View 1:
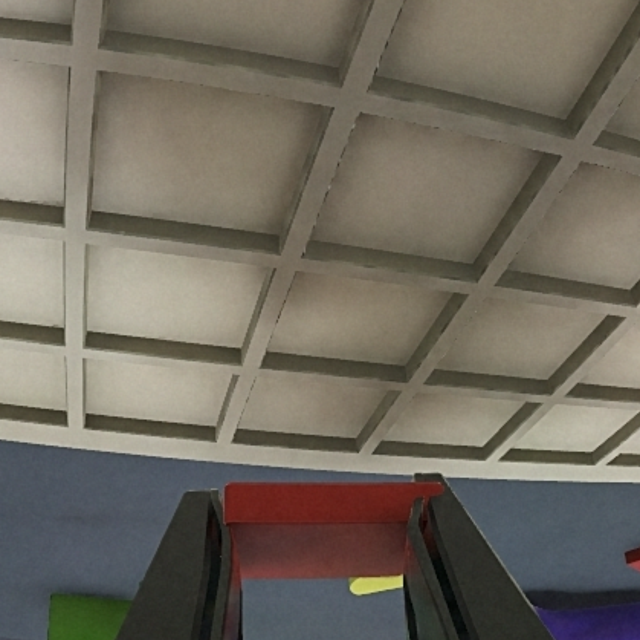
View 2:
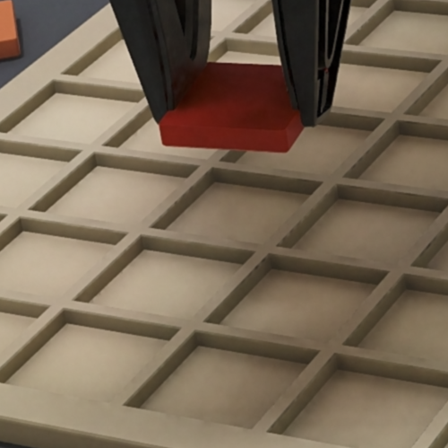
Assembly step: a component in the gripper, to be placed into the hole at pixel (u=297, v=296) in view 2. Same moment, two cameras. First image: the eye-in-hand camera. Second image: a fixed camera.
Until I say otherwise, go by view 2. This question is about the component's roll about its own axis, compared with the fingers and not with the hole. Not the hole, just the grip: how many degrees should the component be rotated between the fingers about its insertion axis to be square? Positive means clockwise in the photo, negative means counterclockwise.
-6.5°

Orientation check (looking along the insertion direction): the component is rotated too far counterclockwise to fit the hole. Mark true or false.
True

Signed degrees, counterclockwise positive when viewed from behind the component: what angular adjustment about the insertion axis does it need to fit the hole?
-8.2

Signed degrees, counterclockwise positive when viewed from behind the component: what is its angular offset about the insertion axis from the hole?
+8.2

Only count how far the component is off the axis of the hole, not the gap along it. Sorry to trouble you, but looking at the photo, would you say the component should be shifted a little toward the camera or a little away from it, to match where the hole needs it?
toward

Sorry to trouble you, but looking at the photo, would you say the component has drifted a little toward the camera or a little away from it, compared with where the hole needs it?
away

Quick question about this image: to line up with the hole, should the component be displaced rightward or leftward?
It should be displaced rightward.

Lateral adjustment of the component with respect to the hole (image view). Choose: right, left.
Right
